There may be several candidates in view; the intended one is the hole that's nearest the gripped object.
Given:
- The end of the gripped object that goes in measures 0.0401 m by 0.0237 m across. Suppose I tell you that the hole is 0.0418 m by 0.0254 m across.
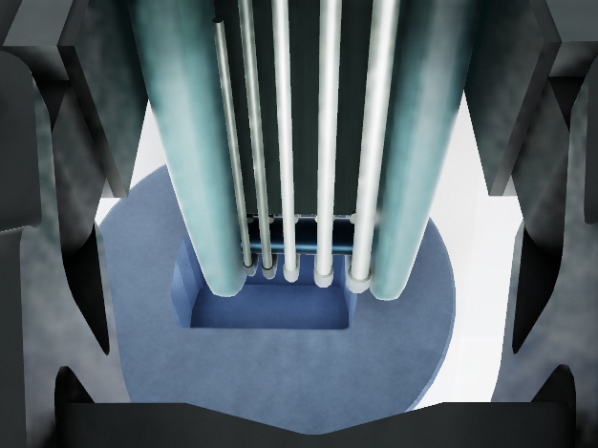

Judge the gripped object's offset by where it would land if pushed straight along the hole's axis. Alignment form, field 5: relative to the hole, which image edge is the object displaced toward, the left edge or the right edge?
Right edge

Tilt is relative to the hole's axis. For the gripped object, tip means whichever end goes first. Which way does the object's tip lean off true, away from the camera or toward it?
Toward

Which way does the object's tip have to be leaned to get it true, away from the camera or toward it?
Away

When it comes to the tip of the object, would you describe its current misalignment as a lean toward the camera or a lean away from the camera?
Toward

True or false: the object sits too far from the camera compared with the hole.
False

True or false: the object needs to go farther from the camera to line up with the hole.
True
